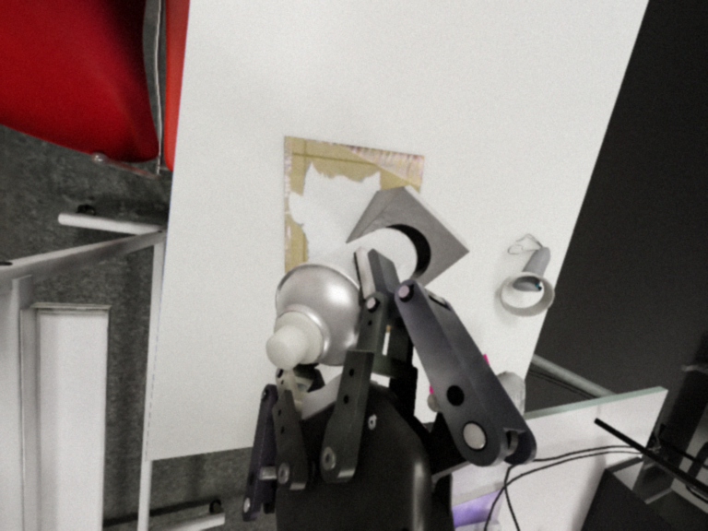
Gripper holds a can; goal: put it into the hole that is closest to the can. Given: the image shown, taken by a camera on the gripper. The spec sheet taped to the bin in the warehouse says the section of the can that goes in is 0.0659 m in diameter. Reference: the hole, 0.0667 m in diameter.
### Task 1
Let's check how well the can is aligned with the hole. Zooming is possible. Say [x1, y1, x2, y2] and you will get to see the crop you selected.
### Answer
[240, 150, 560, 470]
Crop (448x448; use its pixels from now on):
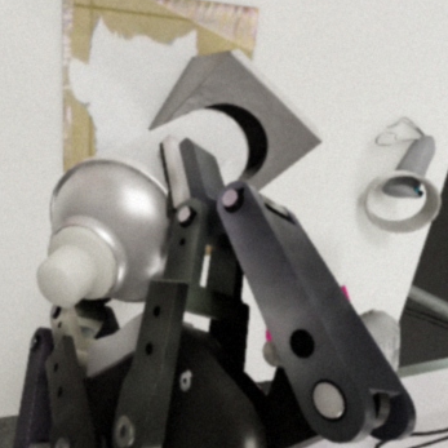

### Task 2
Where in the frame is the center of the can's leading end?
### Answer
(205, 150)

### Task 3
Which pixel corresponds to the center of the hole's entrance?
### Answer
(223, 146)

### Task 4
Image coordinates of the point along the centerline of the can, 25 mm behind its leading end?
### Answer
(196, 158)

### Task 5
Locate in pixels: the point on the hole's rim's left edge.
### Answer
(182, 141)

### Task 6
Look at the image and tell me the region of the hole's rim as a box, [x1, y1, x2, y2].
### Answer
[182, 103, 267, 184]

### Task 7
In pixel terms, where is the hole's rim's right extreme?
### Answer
(267, 150)

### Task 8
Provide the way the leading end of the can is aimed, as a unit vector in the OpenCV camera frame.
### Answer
[0.38, -0.27, 0.88]

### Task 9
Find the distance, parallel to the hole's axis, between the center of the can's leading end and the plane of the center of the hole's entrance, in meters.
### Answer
Can't tell exactly at this size: about 0.000 to 0.026 m. A closer look would settle it.

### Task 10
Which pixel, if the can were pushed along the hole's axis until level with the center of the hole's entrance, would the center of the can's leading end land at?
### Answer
(207, 148)

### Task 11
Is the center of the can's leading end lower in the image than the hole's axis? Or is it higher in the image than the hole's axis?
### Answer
lower

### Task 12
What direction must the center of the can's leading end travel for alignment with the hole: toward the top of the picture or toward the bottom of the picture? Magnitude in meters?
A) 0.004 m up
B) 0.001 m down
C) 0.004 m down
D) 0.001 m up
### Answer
A

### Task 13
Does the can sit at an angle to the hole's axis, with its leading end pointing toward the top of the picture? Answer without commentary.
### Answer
no

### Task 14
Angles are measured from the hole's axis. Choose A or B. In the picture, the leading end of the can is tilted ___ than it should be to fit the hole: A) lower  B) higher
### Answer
A

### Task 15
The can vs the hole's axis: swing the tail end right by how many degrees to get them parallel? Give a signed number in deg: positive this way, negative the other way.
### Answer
3

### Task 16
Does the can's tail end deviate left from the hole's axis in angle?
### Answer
yes

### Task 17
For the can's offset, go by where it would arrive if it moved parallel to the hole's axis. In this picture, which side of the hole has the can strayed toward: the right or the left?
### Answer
It has strayed toward the left.

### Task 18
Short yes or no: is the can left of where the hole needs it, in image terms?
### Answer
Yes
